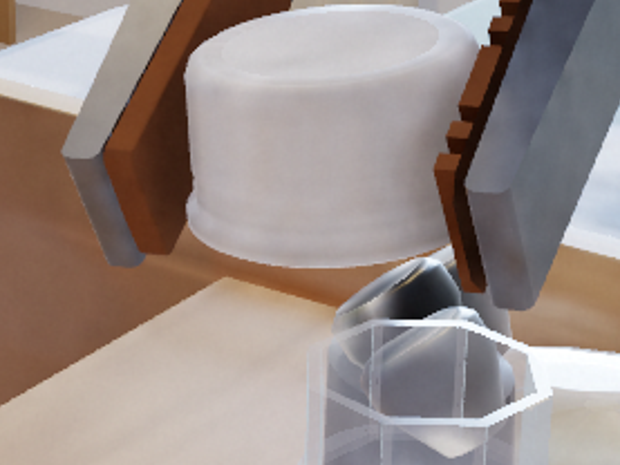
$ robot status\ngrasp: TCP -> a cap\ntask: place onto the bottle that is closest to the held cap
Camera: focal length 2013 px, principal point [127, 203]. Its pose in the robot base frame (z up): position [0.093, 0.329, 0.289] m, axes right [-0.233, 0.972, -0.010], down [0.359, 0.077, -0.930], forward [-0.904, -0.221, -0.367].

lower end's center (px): [343, 208]
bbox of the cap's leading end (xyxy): [189, 153, 501, 272]
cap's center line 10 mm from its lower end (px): [335, 112]
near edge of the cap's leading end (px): [337, 272]
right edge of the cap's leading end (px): [501, 199]
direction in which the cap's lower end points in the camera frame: [0.12, 0.93, 0.36]
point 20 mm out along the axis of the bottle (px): [437, 177]
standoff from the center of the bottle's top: 14.3 mm
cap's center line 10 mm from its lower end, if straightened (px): [346, 111]
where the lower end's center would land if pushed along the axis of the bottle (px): [339, 341]

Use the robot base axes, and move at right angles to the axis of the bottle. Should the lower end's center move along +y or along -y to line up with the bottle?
+y

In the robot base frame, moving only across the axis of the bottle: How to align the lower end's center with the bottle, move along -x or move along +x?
+x

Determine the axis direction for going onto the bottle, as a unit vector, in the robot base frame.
[0.00, 0.00, -1.00]

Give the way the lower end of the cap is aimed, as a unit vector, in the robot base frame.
[-0.02, 0.10, -0.99]

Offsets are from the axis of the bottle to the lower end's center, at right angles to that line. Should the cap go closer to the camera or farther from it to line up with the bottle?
Closer

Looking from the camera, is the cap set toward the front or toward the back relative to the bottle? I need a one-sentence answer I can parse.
It is set toward the back.

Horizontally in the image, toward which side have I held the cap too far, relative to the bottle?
The left.

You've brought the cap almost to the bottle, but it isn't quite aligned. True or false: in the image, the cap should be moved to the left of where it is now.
False

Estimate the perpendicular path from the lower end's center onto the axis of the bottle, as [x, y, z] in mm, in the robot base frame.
[4.4, 9.3, 0.0]

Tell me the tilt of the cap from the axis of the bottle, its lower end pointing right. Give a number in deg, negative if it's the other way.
6.1

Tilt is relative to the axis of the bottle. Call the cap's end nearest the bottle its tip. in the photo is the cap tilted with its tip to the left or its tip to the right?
right
